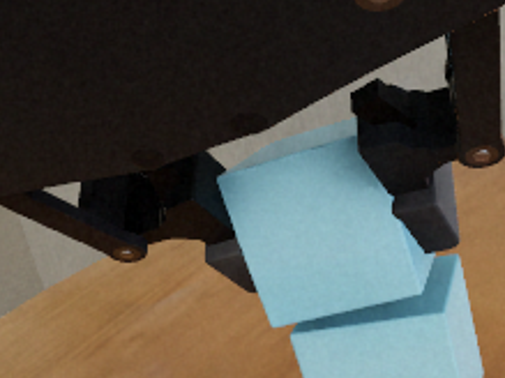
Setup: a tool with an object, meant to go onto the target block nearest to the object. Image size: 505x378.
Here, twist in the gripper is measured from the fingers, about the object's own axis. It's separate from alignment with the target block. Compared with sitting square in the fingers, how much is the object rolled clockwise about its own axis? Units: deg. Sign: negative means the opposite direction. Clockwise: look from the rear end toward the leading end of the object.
-1
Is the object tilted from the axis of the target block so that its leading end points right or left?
right
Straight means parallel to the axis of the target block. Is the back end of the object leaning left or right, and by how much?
Left, 4°
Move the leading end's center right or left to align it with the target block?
right
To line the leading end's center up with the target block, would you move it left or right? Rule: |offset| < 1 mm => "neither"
right
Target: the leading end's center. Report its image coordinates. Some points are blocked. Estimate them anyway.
(361, 281)
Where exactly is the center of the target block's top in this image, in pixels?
(379, 290)
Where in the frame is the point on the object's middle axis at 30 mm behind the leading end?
(313, 137)
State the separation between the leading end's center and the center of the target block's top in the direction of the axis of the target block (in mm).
2.6 mm
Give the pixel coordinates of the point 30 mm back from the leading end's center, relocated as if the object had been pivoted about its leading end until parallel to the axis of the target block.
(325, 134)
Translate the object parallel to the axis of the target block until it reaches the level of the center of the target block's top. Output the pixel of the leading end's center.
(364, 292)
